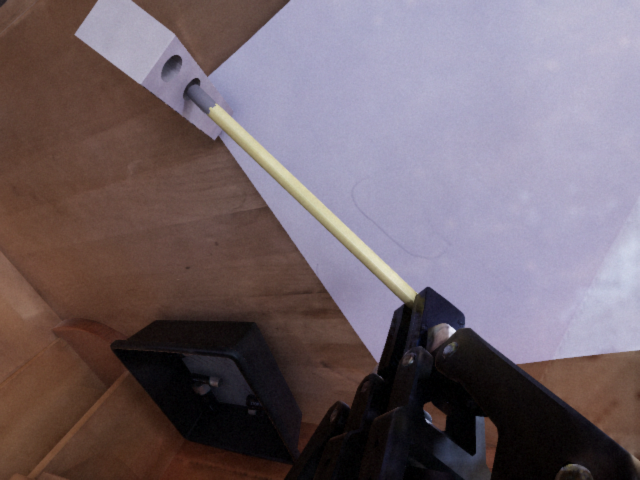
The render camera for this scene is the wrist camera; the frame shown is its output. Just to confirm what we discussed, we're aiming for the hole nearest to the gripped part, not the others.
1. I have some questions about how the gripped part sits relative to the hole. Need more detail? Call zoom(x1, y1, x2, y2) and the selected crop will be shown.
zoom(170, 40, 270, 140)
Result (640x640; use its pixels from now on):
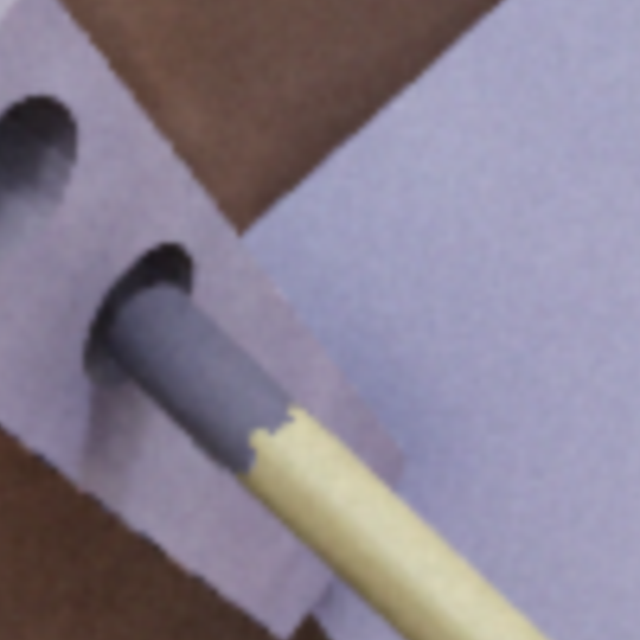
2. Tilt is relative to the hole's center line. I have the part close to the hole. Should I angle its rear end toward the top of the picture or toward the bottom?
Top
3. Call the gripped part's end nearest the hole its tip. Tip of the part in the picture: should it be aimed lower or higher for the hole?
lower
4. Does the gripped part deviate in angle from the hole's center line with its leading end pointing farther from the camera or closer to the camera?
Farther
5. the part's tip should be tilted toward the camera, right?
yes
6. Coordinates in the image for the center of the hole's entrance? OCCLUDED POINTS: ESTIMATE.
[139, 316]
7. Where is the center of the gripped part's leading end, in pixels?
[142, 322]
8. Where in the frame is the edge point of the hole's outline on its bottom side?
[93, 386]
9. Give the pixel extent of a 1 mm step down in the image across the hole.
13.7
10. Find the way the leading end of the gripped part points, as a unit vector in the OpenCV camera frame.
[-0.72, -0.69, 0.08]
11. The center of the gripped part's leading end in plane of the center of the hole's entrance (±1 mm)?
Yes
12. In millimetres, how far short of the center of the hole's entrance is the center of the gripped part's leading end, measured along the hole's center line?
1 mm
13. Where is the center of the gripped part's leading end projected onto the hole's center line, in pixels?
[146, 322]
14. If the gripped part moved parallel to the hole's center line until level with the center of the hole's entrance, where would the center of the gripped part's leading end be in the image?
[135, 316]
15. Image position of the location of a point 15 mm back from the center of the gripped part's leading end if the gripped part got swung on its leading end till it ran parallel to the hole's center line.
[309, 449]
